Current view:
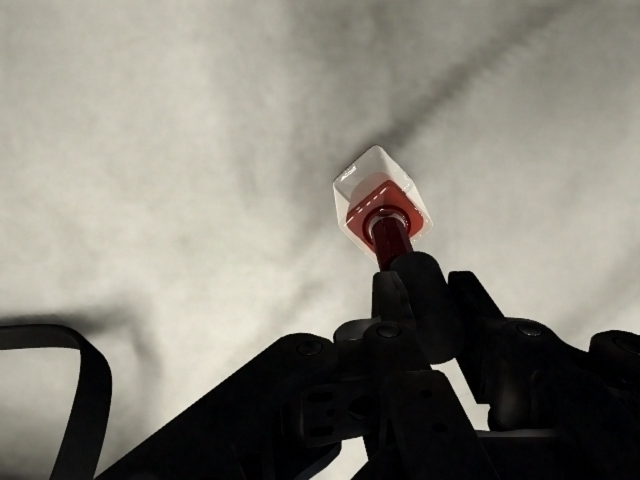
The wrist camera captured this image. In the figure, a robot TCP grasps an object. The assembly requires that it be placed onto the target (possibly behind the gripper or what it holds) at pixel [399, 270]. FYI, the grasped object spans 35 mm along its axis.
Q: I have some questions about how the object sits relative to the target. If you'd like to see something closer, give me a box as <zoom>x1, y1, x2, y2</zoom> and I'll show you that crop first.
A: <zoom>330, 250, 480, 400</zoom>
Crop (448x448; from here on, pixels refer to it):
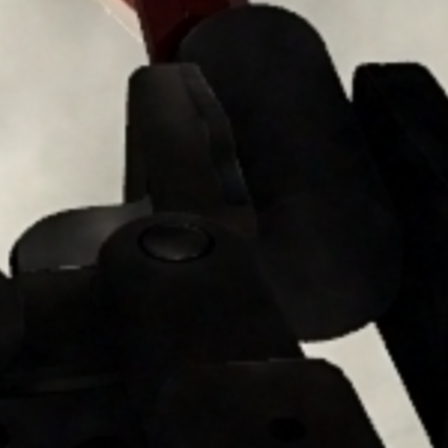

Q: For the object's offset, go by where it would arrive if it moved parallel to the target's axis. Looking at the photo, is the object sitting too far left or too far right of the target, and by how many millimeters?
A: Too far right, 3.8 mm

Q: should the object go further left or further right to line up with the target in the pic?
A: further left

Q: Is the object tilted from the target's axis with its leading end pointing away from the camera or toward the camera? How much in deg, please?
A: Away, 1 degree
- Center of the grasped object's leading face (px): [249, 72]
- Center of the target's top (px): [208, 62]
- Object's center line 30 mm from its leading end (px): [305, 239]
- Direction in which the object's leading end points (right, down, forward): [-0.02, -0.45, 0.89]
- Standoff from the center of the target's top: 0.0043 m
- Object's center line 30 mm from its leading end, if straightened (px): [308, 243]
